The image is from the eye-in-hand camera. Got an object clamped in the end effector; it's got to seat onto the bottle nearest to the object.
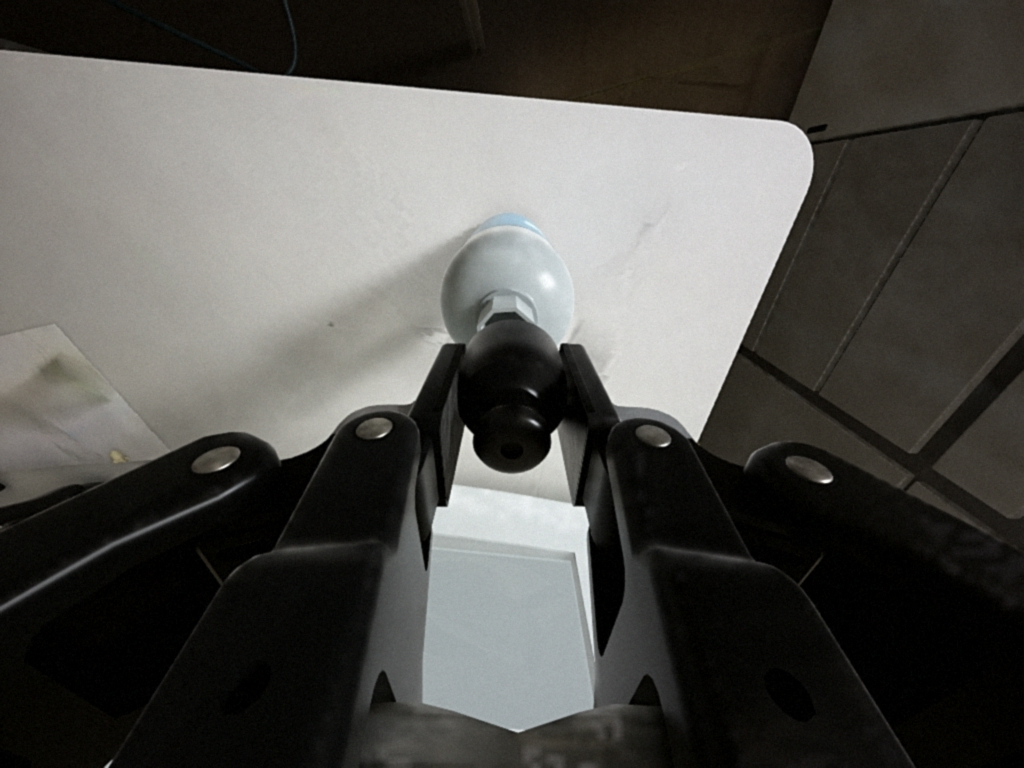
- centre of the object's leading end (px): (512, 363)
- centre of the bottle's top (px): (506, 335)
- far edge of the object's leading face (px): (511, 403)
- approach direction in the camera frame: [-0.01, -0.51, 0.86]
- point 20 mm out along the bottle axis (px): (505, 359)
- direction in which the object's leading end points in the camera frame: [0.00, -0.51, 0.86]
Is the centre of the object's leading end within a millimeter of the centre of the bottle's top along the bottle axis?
no
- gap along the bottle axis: 28.8 mm
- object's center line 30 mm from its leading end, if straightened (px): (513, 428)
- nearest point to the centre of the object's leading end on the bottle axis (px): (505, 373)
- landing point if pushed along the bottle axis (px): (511, 328)
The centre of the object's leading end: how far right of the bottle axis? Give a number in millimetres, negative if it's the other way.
1.9
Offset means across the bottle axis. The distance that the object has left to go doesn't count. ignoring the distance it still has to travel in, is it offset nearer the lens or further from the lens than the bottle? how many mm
nearer the lens, 3.1 mm
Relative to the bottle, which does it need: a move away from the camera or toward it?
away
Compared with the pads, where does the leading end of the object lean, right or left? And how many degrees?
0 degrees
